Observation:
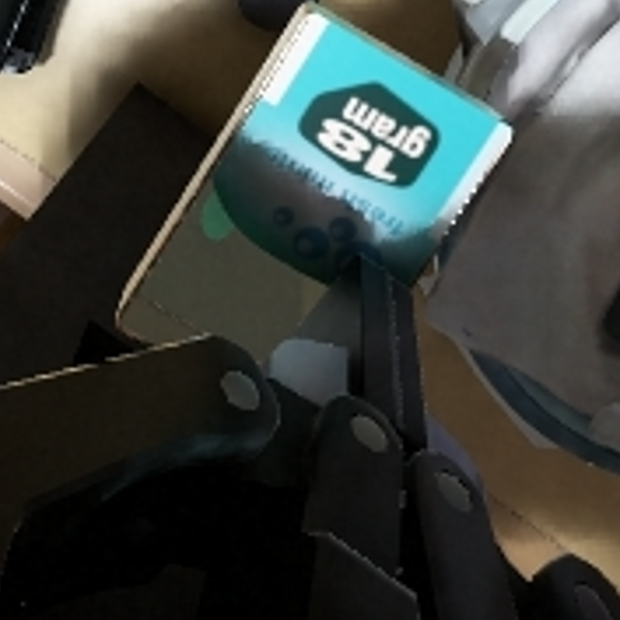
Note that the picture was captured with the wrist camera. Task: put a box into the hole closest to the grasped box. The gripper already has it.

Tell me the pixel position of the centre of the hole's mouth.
[175, 407]
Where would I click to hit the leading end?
[214, 362]
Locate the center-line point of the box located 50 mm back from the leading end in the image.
[350, 143]
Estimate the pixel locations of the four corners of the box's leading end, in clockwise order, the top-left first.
[124, 289], [310, 394], [312, 440], [108, 325]
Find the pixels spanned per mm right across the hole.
5.5
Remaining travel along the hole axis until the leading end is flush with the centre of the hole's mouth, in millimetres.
10 mm
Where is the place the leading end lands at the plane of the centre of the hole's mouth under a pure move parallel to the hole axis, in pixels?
[181, 401]
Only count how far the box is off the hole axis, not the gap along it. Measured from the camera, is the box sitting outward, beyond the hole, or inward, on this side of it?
Outward
